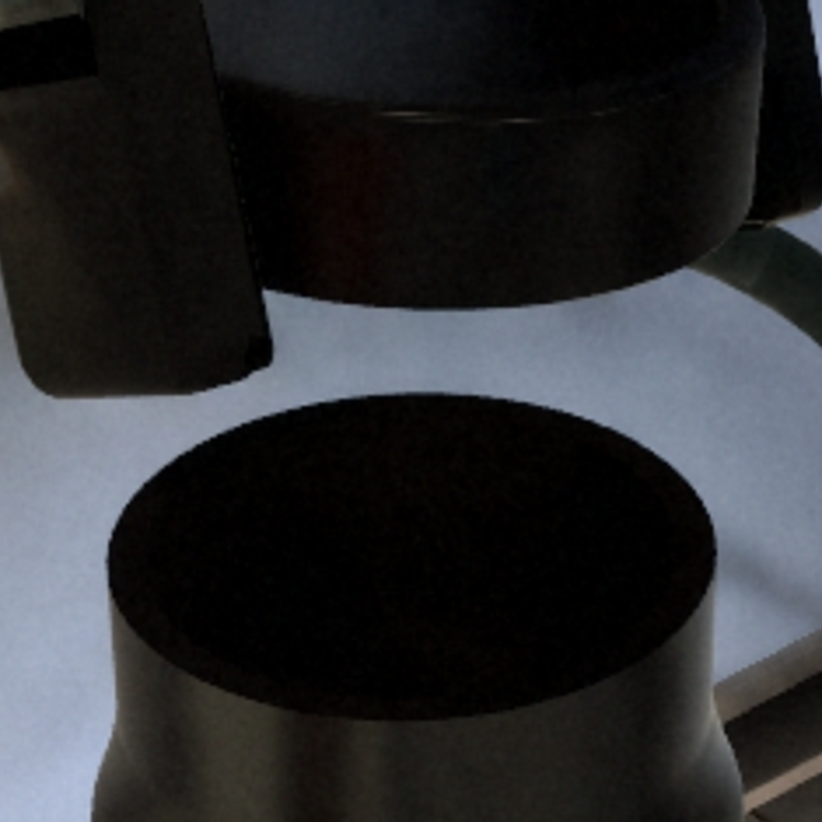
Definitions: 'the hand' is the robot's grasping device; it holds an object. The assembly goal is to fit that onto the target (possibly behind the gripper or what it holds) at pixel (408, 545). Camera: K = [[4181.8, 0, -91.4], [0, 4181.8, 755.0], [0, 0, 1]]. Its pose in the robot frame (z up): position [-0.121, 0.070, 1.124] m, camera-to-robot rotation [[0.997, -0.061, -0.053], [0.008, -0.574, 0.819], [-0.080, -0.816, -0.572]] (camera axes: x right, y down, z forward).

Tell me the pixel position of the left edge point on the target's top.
(103, 551)
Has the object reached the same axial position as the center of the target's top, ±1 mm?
no
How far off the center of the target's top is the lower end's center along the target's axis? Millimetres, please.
9.6 mm
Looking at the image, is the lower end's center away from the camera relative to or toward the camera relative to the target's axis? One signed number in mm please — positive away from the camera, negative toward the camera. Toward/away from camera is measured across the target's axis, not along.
32.4
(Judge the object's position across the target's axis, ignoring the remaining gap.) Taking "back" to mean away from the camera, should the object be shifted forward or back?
forward
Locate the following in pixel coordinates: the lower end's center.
(429, 185)
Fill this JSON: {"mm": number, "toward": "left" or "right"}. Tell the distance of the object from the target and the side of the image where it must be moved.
{"mm": 1.7, "toward": "left"}
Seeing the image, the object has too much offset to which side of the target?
The right
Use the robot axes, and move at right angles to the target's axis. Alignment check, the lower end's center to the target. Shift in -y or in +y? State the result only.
-y
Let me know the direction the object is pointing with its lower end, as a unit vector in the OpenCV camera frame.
[0.02, 0.87, 0.50]
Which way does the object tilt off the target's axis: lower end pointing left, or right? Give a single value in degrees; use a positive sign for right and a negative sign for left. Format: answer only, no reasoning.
-2.7
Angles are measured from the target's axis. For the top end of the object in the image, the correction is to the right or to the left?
left
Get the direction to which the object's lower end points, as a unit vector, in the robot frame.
[-0.06, -0.09, -0.99]
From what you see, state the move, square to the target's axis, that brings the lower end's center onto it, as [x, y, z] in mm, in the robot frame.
[-4.5, -32.2, 0.0]
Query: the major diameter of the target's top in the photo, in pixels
611 px
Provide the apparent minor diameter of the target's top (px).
325 px
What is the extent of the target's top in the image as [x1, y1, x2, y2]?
[107, 391, 717, 718]
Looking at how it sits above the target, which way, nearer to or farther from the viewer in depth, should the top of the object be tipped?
Toward the viewer
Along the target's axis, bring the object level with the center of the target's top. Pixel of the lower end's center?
(430, 304)
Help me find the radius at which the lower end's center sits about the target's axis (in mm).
32.5 mm
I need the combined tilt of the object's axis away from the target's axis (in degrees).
6.2°
